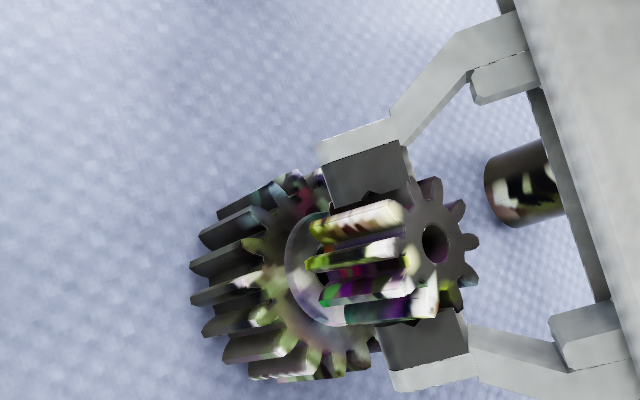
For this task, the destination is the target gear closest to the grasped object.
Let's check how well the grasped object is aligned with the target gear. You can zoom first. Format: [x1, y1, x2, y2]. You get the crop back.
[240, 160, 480, 400]
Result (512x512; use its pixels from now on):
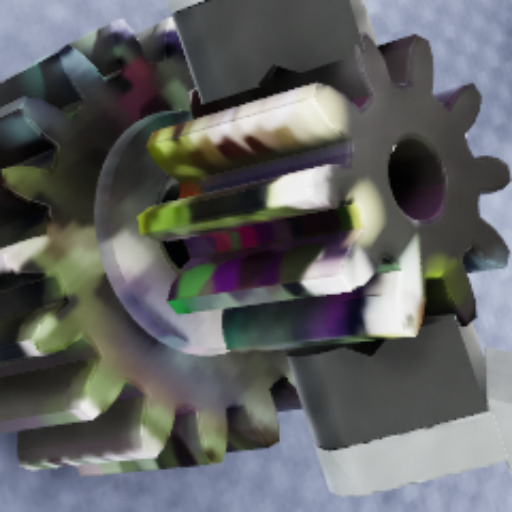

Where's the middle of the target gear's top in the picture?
(206, 226)

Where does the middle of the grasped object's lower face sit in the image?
(243, 215)

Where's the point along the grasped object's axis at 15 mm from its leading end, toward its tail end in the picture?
(342, 195)

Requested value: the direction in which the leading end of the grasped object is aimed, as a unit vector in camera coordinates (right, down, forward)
[-0.63, 0.21, 0.75]

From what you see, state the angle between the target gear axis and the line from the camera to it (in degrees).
41

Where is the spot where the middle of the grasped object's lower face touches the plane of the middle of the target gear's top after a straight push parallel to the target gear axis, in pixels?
(224, 221)

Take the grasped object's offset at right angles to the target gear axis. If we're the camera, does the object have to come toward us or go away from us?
toward us

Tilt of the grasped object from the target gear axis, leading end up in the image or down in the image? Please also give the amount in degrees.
4° up
